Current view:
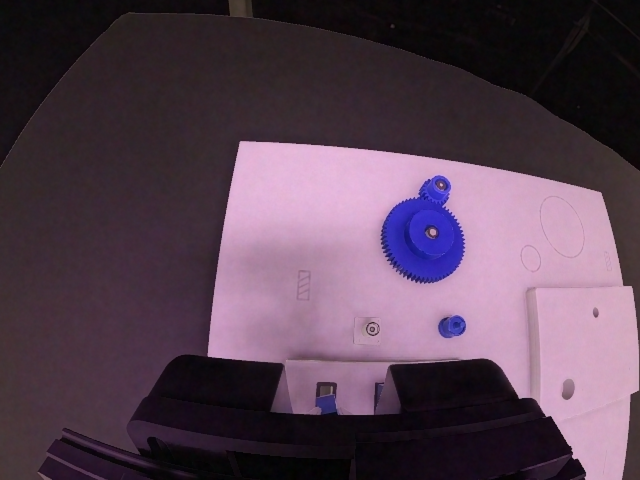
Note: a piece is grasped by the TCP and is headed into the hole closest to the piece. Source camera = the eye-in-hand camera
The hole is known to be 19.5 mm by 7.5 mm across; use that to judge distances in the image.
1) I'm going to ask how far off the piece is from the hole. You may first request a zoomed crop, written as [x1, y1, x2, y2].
[270, 360, 370, 460]
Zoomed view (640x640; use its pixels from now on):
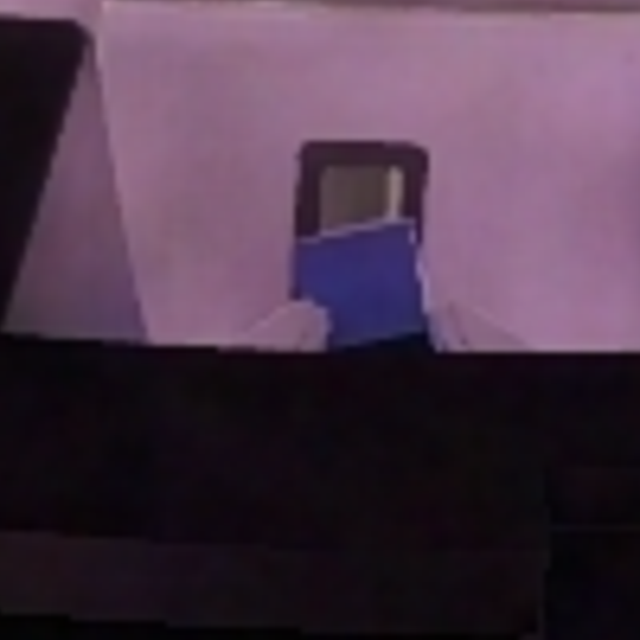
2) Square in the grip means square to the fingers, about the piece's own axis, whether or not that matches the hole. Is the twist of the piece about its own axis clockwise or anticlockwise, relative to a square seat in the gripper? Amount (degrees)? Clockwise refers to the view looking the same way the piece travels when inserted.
Anticlockwise, 13°
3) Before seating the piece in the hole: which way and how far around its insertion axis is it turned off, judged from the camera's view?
counterclockwise 14°
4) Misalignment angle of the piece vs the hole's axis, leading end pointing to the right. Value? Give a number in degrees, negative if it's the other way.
+5
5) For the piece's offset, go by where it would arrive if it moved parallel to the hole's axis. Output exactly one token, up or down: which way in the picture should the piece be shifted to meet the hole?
up
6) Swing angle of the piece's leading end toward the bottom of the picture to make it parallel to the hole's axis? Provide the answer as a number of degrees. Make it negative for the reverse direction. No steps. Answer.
+3
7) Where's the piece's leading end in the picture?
[378, 325]
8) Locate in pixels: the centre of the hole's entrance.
[357, 267]
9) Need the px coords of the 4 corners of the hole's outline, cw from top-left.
[322, 165], [402, 168], [393, 367], [312, 365]
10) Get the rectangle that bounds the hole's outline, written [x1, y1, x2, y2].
[312, 165, 402, 367]
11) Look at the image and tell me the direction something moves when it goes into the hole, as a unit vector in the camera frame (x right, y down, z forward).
[-0.07, 0.35, 0.93]
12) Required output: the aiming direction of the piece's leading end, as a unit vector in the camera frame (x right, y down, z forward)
[0.02, 0.30, 0.95]
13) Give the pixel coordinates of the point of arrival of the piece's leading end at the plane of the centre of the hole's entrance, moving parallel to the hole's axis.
[359, 294]
